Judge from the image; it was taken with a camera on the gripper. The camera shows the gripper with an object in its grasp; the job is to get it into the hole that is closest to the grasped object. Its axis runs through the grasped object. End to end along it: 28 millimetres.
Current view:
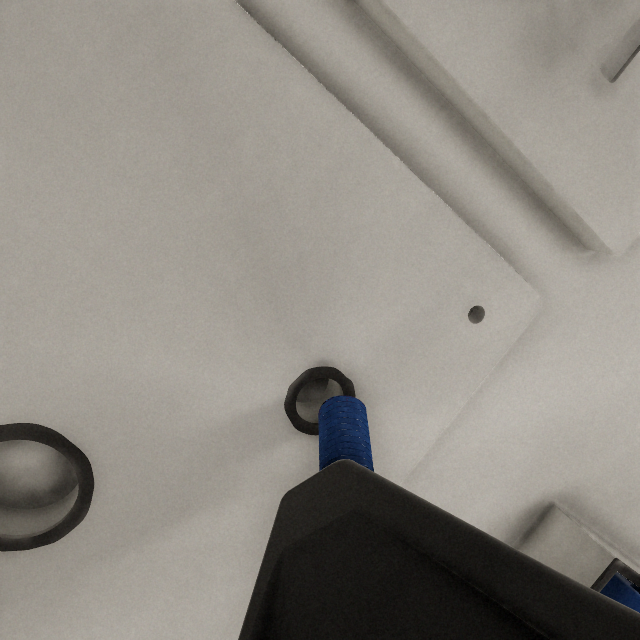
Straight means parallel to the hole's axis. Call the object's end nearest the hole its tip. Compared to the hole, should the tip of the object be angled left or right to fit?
Left.
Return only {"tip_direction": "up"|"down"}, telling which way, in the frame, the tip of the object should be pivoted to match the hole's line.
{"tip_direction": "down"}
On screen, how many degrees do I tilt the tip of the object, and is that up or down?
16°, down
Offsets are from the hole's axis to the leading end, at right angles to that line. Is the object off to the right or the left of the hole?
It's off to the right.
